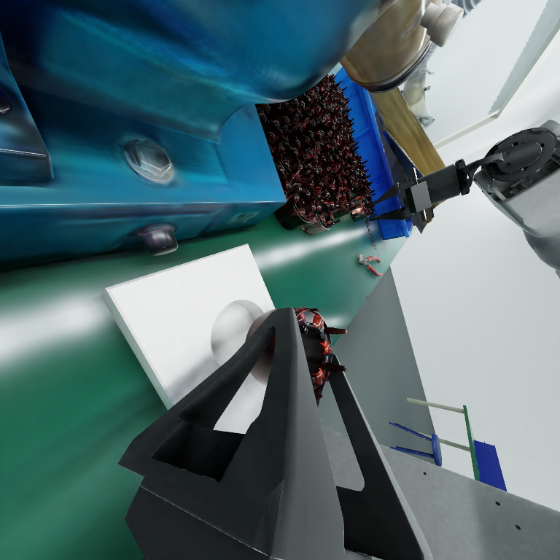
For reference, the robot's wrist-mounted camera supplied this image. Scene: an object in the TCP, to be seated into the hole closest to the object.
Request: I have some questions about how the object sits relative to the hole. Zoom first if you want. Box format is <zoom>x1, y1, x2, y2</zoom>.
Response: <zoom>150, 220, 380, 450</zoom>
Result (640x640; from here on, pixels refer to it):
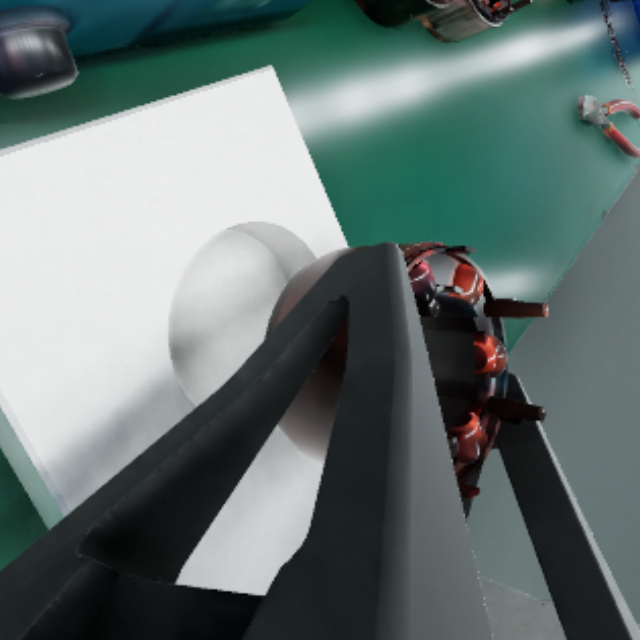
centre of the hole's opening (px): (260, 318)
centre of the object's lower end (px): (339, 349)
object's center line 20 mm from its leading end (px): (402, 356)
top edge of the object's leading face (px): (347, 255)
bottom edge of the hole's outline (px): (248, 425)
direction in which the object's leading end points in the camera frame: [-0.72, 0.16, 0.67]
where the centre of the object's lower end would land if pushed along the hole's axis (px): (292, 345)
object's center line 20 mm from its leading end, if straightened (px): (403, 354)
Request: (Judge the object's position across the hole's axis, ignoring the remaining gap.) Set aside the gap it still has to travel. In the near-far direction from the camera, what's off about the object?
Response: It's too far from the camera.
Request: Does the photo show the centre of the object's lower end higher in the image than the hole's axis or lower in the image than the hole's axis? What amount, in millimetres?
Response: 6.3 mm lower
